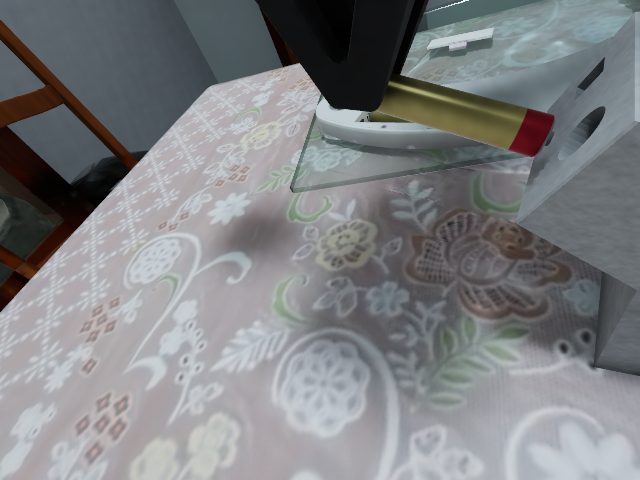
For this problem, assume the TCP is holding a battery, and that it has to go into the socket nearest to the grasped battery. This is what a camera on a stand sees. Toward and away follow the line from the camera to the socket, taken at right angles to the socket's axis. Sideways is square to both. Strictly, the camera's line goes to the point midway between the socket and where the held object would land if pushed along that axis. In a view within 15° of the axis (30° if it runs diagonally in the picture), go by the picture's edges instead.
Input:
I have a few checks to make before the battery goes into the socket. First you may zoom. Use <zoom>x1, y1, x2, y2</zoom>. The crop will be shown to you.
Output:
<zoom>360, 0, 630, 270</zoom>
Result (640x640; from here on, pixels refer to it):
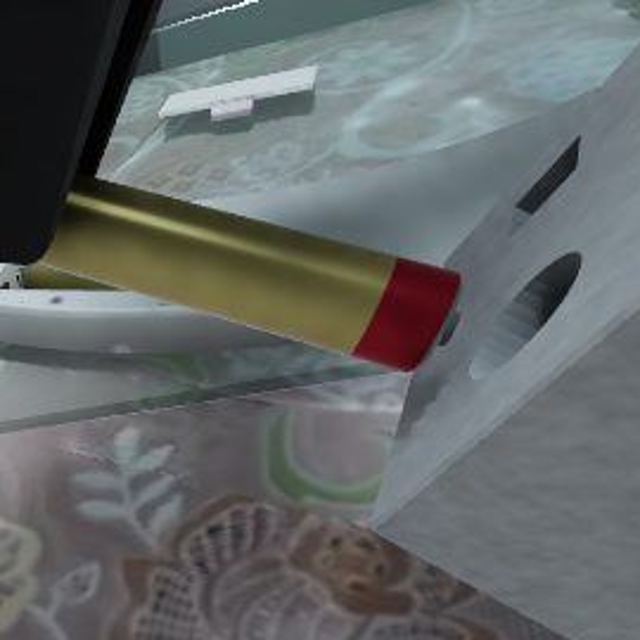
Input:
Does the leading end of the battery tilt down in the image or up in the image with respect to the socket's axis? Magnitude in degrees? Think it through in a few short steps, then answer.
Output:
Leading end at (451, 329)
30 mm back along its center line: (163, 249)
If it were straight, that would be at (186, 195)
The difference has a component of 59.7 px down in the image
At about 10.43 px/mm, that's 59.7 / 10.43 = 5.7 mm
Its rear end leans asin(5.7 / 30) = 11° that way, so its leading end points up in the image
=> Up, 11°
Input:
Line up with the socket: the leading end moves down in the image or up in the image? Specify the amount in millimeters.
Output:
Up, 3.5 mm
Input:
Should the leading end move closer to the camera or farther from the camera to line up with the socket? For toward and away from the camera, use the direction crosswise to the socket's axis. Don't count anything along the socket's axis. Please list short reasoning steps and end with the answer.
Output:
Leading end at (451, 329), socket at (522, 317)
Gap along the axis ≈ 3.1 mm
Pushed straight in, it lands at (480, 344)
Its miss has a component of 15.4 px farther from the camera
Scale that way ≈ 3.08 px/mm
Offset = 15.4 / 3.08 = 5.0 mm
=> Closer
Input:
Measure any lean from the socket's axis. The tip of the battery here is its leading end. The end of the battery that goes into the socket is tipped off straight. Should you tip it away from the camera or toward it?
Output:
away
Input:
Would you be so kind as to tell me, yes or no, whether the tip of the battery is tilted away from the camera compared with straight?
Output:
No
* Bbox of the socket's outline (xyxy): [469, 252, 582, 379]
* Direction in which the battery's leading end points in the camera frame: [0.88, 0.38, -0.28]
